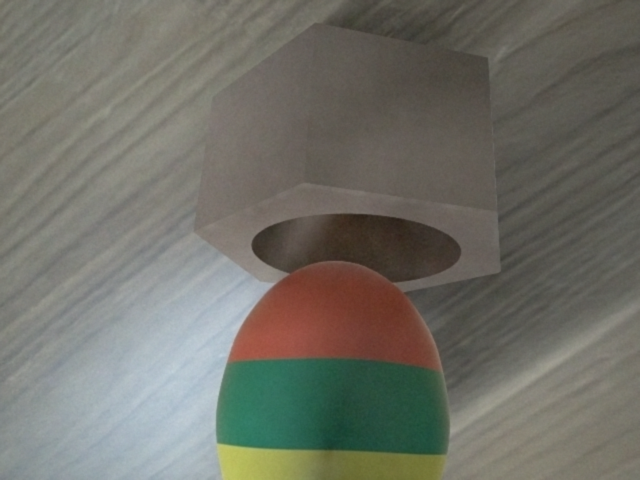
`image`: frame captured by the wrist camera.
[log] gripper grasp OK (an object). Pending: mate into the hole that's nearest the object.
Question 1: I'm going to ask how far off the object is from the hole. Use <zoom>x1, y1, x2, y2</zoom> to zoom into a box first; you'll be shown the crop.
<zoom>140, 90, 530, 480</zoom>
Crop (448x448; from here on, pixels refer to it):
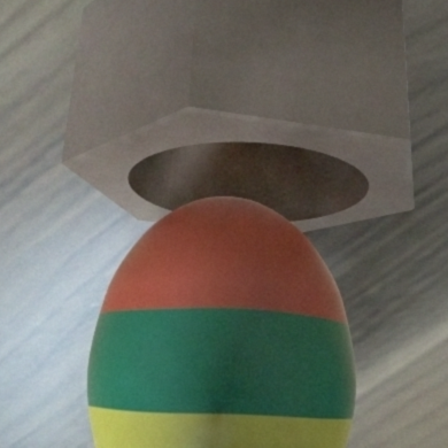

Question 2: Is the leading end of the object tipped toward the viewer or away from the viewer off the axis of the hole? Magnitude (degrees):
1° toward

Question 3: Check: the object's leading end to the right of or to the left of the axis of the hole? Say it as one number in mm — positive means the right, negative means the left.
-4.6

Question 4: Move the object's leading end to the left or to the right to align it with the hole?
Right
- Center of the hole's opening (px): [246, 189]
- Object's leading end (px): [226, 200]
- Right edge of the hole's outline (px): [366, 194]
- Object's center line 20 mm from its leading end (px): [224, 284]
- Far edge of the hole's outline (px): [244, 222]
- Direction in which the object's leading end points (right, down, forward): [0.04, -0.94, 0.34]
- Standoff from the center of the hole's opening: 3.0 mm
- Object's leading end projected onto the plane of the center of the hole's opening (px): [227, 188]
